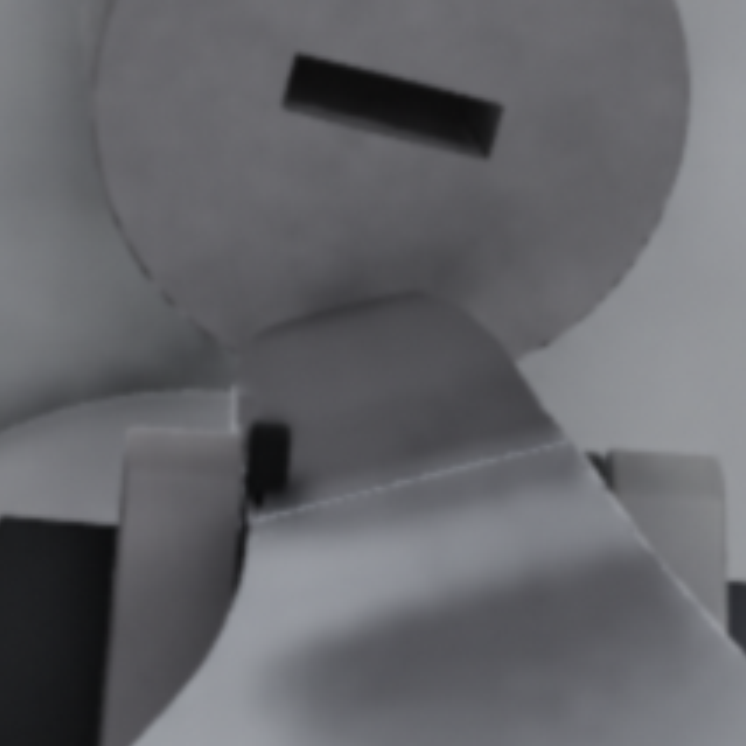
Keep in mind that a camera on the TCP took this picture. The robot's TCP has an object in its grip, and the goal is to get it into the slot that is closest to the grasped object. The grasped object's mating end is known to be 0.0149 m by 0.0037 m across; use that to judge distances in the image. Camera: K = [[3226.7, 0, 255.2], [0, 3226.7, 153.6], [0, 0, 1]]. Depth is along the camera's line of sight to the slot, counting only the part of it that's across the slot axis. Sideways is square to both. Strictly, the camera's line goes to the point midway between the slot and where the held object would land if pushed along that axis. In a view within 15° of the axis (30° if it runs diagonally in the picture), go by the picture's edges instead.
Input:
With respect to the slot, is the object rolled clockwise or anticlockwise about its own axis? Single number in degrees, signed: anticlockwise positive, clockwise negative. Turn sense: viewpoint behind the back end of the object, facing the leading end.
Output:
+29

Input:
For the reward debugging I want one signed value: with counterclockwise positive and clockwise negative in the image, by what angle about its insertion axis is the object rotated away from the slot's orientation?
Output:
29°

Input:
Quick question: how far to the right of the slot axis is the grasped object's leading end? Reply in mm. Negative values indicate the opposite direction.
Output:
-9

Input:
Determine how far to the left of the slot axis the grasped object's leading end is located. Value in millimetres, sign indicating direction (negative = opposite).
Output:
+9

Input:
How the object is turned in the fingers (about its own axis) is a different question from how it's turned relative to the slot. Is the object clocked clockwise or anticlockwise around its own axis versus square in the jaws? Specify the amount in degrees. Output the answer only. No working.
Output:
anticlockwise, 19 degrees

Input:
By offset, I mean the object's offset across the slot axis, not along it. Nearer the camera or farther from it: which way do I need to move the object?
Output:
Nearer the camera.

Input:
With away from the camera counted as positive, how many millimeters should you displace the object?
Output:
-14 mm

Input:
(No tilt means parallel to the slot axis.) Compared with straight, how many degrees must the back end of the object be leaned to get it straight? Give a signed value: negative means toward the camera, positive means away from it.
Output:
+14°

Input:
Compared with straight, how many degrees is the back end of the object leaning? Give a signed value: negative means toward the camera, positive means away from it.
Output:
-14°

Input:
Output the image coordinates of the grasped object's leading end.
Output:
(343, 329)

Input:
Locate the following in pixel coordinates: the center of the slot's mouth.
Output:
(392, 107)

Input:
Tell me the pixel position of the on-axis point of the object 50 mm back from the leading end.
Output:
(360, 387)

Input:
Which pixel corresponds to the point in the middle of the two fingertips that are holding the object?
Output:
(404, 529)

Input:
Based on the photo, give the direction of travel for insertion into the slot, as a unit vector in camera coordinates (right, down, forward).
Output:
[-0.07, -0.24, 0.97]

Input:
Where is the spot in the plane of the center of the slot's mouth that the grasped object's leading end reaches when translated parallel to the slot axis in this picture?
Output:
(341, 324)

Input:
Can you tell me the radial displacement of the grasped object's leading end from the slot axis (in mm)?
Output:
17 mm
